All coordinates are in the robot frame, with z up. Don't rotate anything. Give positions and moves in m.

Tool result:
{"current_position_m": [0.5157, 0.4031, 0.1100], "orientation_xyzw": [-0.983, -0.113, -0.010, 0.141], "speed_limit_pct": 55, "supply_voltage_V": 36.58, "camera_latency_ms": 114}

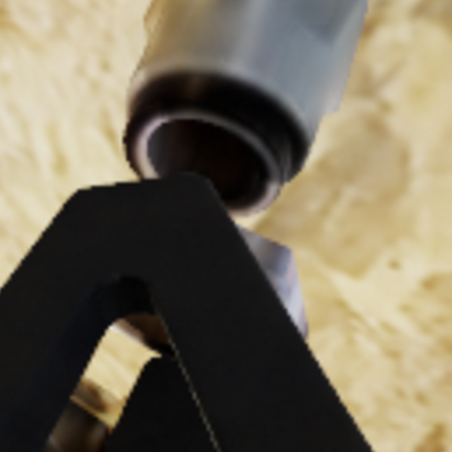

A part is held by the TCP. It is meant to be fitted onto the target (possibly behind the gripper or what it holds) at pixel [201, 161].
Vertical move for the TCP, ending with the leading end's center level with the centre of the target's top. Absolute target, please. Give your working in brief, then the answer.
Now at [0.5157, 0.4031, 0.1100]
Move by [0.0000, 0.0000, -0.0182]
x: 0.5157 + 0.0000 = 0.5157
y: 0.4031 + 0.0000 = 0.4031
z: 0.1100 - 0.0182 = 0.0918
=> [0.5157, 0.4031, 0.0918]
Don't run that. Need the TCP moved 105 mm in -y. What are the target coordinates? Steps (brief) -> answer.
Now at [0.5157, 0.4031, 0.1100]
Move by [0.0000, -0.1050, 0.0000]
x: 0.5157 + 0.0000 = 0.5157
y: 0.4031 - 0.1050 = 0.2981
z: 0.1100 + 0.0000 = 0.1100
=> [0.5157, 0.2981, 0.1100]
